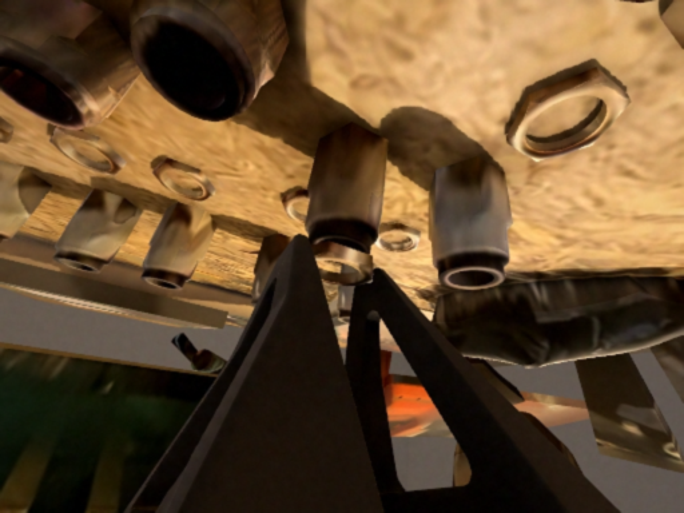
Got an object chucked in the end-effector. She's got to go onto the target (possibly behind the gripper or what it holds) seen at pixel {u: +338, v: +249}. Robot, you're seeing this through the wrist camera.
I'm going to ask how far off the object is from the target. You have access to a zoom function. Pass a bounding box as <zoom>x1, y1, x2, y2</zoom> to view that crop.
<zoom>270, 170, 410, 310</zoom>
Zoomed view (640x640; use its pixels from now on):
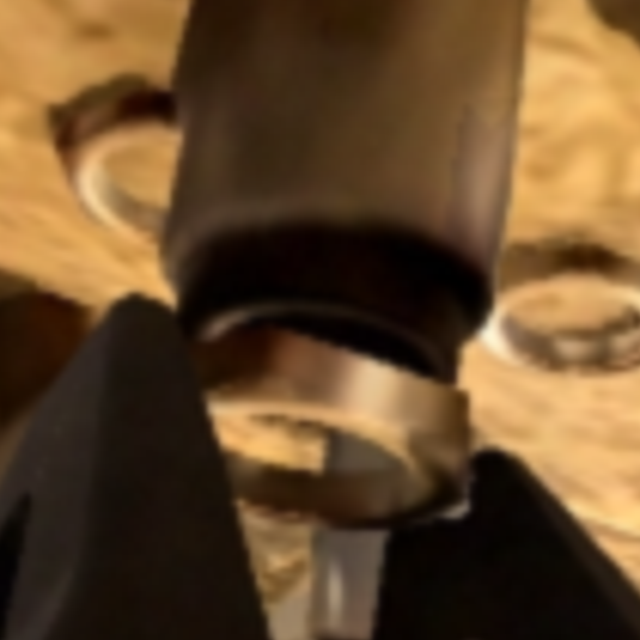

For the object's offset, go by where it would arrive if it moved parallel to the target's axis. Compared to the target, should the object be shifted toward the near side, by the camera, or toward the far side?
Toward the near side, 3.8 mm.

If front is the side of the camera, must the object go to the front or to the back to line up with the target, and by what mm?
To the front, 3.8 mm.

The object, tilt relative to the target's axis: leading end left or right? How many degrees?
right, 1 degree

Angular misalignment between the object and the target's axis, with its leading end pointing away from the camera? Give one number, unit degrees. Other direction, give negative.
-1
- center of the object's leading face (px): (300, 421)
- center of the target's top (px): (313, 366)
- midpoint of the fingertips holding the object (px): (289, 429)
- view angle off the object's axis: 67 degrees
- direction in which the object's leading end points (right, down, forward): [0.15, -0.89, 0.42]
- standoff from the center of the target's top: 2.8 mm
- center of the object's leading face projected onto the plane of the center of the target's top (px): (305, 388)
